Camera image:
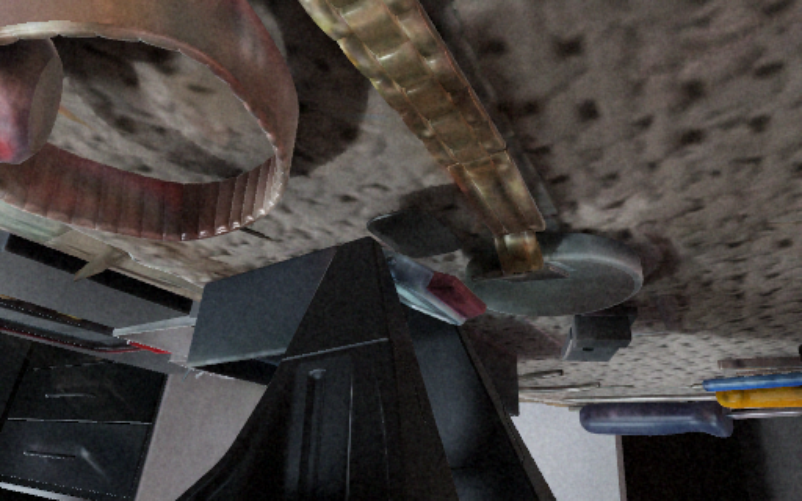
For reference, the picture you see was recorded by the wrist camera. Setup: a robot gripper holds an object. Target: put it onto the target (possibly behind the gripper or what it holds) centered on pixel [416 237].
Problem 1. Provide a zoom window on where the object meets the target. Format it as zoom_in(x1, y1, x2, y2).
zoom_in(290, 130, 490, 330)
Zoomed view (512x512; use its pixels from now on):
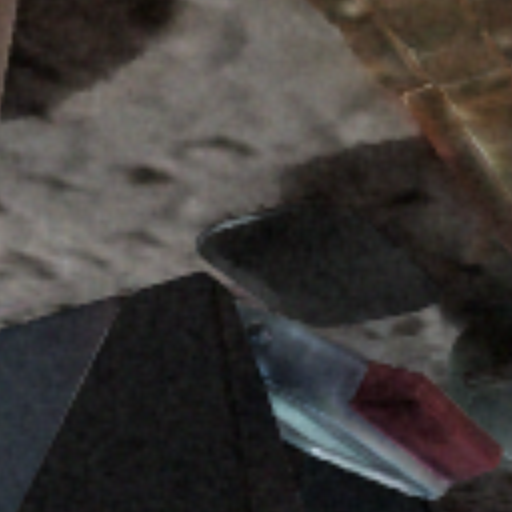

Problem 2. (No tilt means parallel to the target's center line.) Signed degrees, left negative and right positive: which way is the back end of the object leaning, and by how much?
-24°

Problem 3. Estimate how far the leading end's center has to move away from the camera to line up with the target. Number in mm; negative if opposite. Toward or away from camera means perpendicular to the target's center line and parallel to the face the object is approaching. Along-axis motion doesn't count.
7.6

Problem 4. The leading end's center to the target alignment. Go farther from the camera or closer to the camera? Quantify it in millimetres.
7.6 mm farther

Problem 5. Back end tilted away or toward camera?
away

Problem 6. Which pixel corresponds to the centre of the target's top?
(322, 273)

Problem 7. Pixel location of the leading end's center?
(325, 363)

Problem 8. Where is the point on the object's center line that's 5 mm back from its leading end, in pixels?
(305, 404)

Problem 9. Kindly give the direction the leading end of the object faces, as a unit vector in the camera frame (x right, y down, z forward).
[0.45, -0.87, 0.20]

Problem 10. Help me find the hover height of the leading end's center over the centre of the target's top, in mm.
14.8

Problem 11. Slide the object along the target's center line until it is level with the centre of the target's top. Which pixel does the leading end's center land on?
(330, 244)

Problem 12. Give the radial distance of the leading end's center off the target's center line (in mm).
7.7
